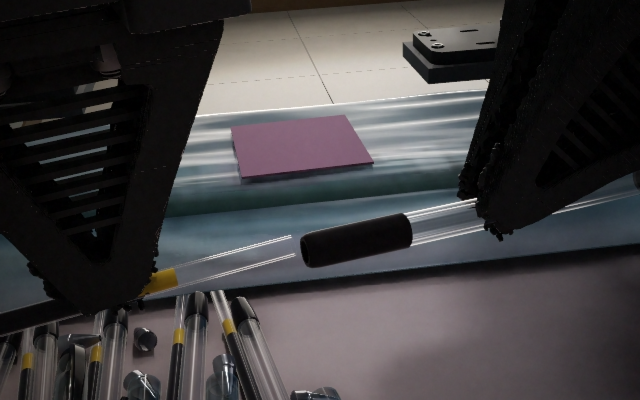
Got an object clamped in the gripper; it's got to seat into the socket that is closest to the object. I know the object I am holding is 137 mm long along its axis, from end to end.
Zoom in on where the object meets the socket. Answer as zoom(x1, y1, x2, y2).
zoom(160, 160, 340, 340)
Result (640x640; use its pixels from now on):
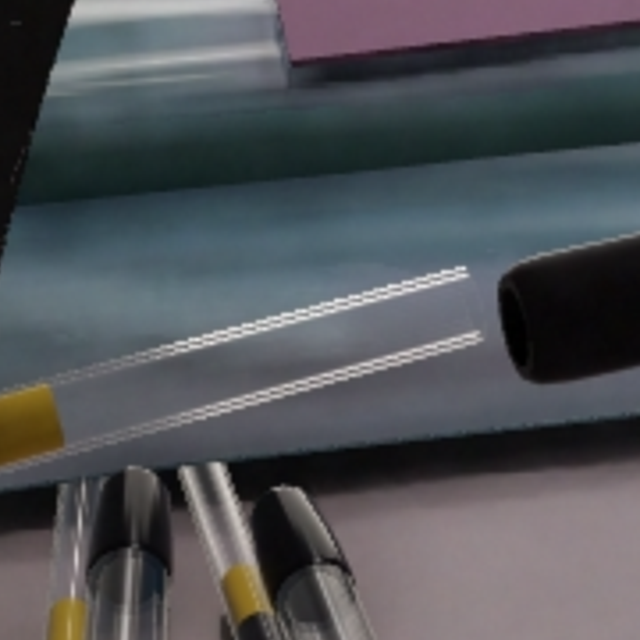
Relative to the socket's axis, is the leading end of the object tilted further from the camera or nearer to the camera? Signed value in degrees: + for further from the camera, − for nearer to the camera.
0
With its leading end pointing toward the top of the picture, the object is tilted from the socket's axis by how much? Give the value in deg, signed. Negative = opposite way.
0
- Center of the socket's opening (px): (517, 326)
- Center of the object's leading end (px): (472, 303)
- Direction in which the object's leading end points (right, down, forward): [0.93, -0.24, 0.27]
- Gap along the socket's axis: 2.4 mm
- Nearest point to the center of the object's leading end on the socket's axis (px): (486, 334)
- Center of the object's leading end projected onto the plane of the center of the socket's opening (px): (503, 295)
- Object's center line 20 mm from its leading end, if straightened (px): (207, 374)
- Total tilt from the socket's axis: 0°
